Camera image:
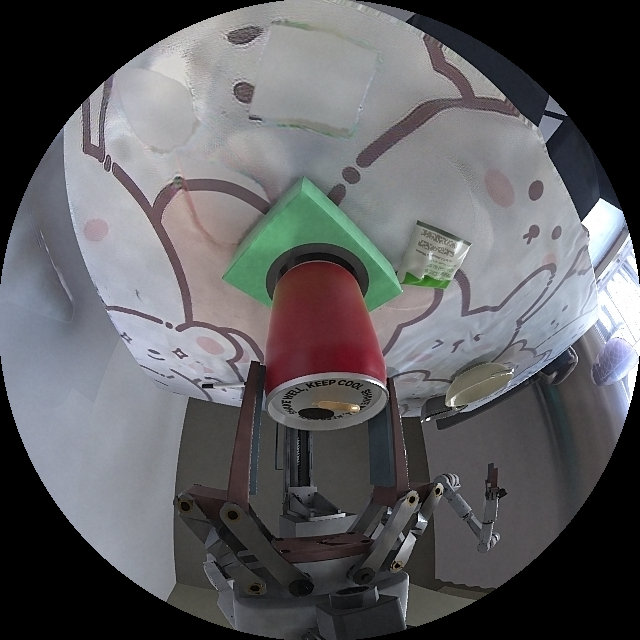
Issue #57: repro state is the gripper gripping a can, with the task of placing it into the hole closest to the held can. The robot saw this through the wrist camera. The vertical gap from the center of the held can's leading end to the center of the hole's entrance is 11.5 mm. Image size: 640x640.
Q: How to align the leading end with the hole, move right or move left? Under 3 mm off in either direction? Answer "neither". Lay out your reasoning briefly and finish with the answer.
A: Leading end at x=316, y=297, hole at x=317, y=287
Gap along the axis ≈ 11.5 mm
Pushed straight in, it lands at x=316, y=287
Its miss has a component of 0.7 px left
Scale that way ≈ 1.28 px/mm
Offset = 0.7 / 1.28 = 0.5 mm
Answer: neither
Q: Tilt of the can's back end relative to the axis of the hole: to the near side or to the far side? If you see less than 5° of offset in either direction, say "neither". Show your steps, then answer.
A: Leading end at x=316, y=297
50 mm back along its center line: x=321, y=349
If it were straight, that would be at x=318, y=356
The difference has a component of 6.1 px to the near side
At about 0.87 px/mm, that's 6.1 / 0.87 = 7.0 mm
Its back end leans asin(7.0 / 50) = 8° that way, so its leading end points to the far side
Answer: Near side
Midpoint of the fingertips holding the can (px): x=323, y=369
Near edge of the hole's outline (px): x=316, y=252
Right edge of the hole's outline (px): x=359, y=286
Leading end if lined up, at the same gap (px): x=317, y=297
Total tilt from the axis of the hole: 8°
